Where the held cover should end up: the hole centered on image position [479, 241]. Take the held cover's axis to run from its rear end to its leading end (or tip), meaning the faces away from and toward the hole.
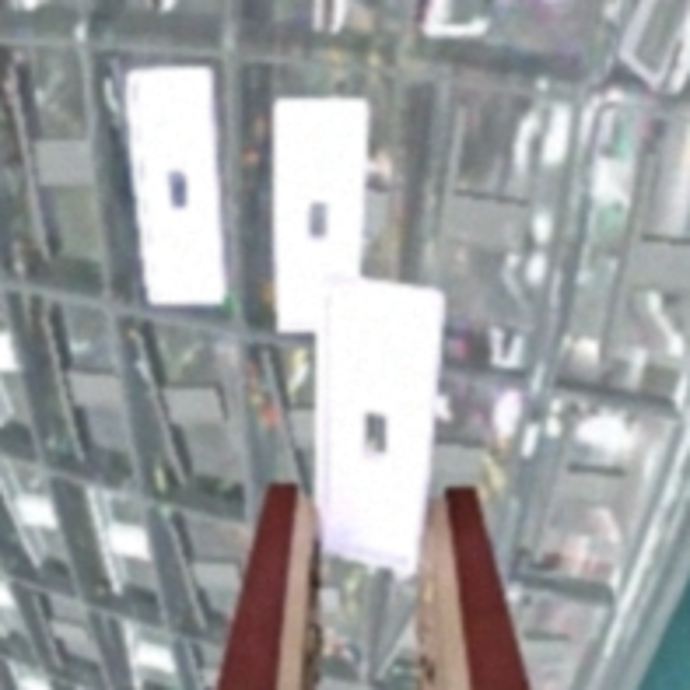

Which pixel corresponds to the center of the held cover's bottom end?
[378, 428]

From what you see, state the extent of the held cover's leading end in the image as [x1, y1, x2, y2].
[324, 269, 446, 557]

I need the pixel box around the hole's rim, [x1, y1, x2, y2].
[391, 78, 584, 383]

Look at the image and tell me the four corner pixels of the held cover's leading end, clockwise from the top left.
[324, 269], [446, 288], [422, 557], [325, 535]

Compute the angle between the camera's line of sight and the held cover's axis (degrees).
40

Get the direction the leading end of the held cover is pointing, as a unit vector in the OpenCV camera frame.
[0.25, -0.48, 0.84]

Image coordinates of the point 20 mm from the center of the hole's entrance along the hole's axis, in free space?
[451, 319]

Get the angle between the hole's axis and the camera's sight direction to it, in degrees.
27

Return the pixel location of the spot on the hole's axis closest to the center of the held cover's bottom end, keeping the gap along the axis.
[430, 375]

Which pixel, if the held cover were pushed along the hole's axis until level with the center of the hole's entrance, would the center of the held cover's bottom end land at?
[436, 289]

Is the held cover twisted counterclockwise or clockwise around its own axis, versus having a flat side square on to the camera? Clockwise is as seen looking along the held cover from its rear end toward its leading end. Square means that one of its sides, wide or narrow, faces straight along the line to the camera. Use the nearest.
Counterclockwise

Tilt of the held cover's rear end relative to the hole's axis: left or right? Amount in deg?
1° left

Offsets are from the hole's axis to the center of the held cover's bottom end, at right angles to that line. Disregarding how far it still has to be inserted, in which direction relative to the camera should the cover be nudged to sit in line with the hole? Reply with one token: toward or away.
toward

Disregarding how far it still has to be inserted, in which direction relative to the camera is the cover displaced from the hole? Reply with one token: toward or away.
away
